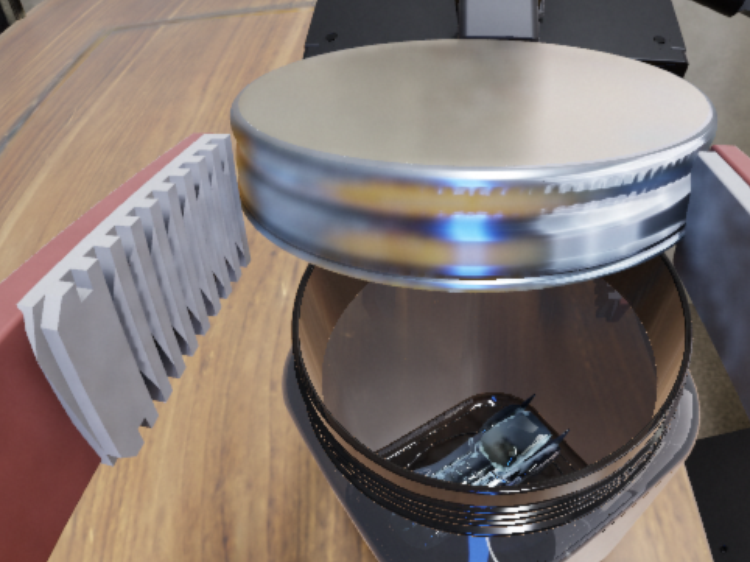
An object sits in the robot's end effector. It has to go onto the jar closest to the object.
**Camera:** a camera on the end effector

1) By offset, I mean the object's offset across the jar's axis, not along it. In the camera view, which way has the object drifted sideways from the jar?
To the left
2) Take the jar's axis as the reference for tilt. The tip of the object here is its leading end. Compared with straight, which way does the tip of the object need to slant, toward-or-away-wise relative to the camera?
Away from the camera
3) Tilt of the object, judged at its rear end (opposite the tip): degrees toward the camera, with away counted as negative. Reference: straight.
-15°
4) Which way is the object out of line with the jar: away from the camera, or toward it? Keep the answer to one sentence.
It is out of line away from the camera.
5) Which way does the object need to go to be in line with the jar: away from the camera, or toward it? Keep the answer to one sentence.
It needs to go toward the camera.
